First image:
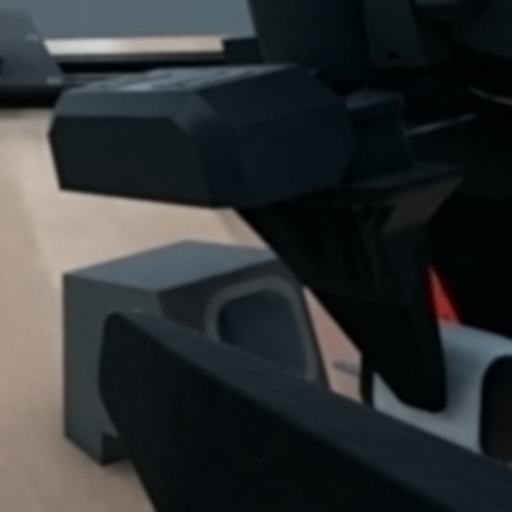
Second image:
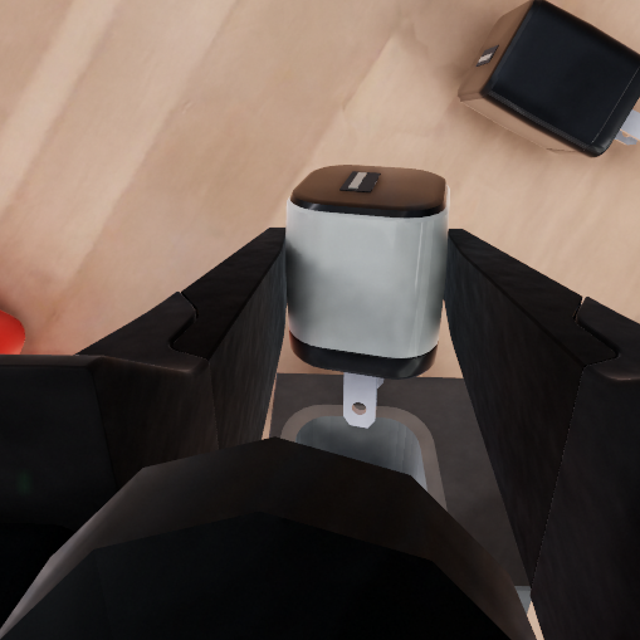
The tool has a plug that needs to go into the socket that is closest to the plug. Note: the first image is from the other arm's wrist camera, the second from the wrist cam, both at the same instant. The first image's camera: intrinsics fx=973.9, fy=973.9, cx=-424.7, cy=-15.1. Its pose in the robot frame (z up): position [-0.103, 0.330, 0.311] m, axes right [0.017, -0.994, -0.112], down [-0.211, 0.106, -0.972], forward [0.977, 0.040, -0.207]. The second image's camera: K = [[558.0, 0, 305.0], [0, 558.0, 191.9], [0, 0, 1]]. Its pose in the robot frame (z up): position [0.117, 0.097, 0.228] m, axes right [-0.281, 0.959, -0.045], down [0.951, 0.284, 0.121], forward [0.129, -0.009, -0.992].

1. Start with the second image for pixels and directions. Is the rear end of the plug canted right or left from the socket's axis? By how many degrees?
1° left
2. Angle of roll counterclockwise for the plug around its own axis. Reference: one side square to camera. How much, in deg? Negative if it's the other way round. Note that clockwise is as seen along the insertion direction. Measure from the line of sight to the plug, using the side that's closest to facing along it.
-8
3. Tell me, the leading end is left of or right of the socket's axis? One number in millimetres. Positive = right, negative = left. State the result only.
+0.5
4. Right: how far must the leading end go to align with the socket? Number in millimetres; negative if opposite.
-0.5
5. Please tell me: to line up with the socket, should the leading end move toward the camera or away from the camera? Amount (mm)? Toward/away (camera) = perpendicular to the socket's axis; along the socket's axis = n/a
5.5 mm away
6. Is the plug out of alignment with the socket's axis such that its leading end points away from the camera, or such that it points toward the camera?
toward
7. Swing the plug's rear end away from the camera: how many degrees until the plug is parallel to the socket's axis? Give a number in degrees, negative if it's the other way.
-10
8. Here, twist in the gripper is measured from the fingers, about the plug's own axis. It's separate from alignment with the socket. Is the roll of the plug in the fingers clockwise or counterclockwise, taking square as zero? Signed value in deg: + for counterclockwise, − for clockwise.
-13
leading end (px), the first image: [338, 342]
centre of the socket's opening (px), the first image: [261, 343]
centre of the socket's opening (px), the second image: [358, 470]
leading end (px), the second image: [364, 404]
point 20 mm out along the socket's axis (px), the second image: [361, 411]
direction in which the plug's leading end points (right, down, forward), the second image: [0.00, 0.96, 0.29]
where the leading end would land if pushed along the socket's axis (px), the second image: [359, 491]
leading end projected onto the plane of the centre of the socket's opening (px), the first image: [257, 326]
